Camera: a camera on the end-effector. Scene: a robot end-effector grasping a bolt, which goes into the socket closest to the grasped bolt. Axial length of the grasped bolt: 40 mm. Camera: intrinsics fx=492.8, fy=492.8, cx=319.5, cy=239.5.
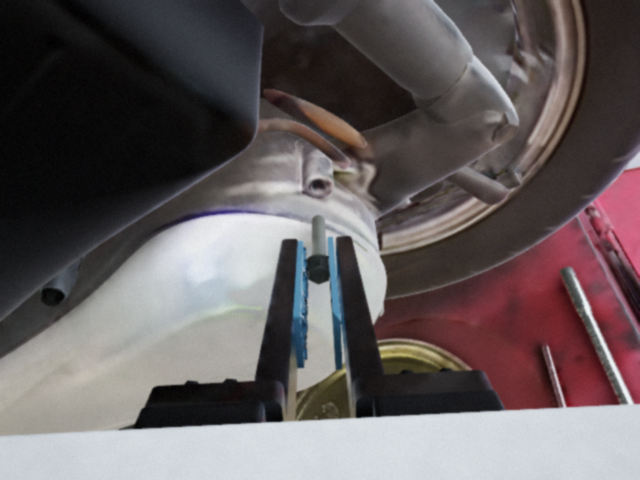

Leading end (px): (318, 220)
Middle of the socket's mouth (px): (317, 187)
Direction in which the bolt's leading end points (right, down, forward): [-0.01, -0.57, 0.82]
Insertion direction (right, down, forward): [-0.03, -0.75, 0.66]
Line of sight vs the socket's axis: 43 deg
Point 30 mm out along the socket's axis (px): (319, 235)
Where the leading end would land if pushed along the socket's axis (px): (317, 192)
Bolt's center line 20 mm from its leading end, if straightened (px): (319, 254)
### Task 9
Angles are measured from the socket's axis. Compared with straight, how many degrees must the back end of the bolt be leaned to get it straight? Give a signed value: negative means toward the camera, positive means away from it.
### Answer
+14°
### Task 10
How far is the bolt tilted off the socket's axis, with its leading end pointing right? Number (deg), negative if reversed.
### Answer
1
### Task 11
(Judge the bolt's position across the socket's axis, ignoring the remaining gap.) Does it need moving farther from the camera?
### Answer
No.
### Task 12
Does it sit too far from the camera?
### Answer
Yes.
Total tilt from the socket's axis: 14 deg
